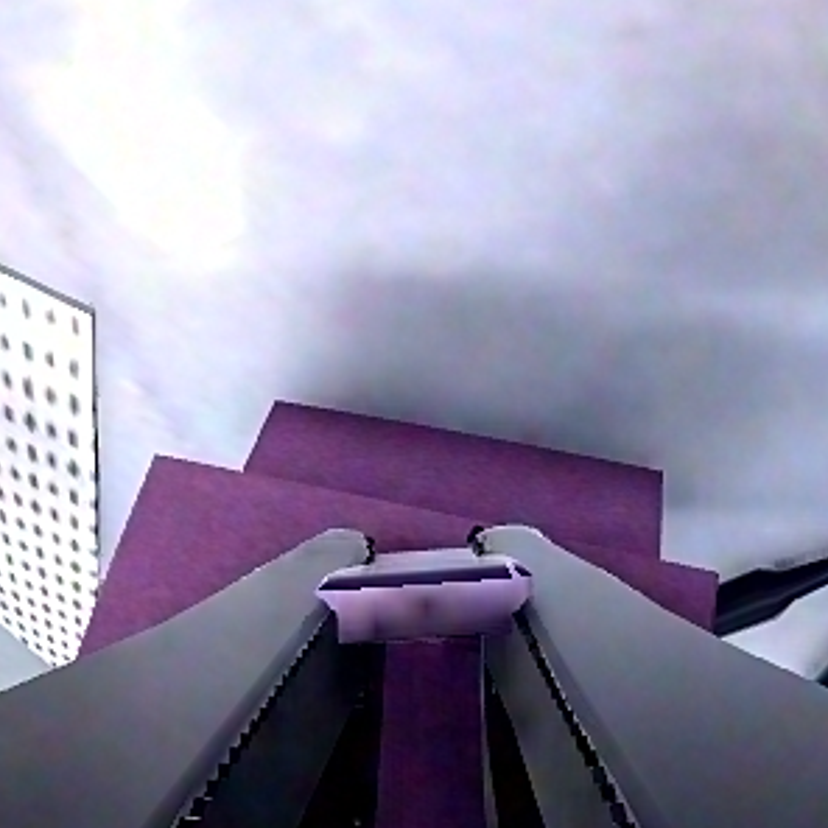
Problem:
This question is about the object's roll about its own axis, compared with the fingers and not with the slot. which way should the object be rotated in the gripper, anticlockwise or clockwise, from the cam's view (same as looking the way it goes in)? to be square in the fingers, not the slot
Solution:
clockwise
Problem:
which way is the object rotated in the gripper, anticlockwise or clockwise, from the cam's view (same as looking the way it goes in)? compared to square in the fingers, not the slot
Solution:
anticlockwise
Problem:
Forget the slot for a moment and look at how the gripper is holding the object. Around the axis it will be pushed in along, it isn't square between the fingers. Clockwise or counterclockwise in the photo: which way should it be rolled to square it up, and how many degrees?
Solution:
clockwise, 4 degrees
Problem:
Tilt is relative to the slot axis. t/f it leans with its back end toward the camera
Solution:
true
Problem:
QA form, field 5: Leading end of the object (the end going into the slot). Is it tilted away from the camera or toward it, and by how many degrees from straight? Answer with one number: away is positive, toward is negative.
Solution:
25°
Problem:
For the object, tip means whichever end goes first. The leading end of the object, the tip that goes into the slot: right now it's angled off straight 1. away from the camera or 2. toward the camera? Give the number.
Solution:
1
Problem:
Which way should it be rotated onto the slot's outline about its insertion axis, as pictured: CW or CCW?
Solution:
CW
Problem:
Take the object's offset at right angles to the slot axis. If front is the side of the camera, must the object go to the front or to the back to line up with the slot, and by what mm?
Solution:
To the front, 3.7 mm.
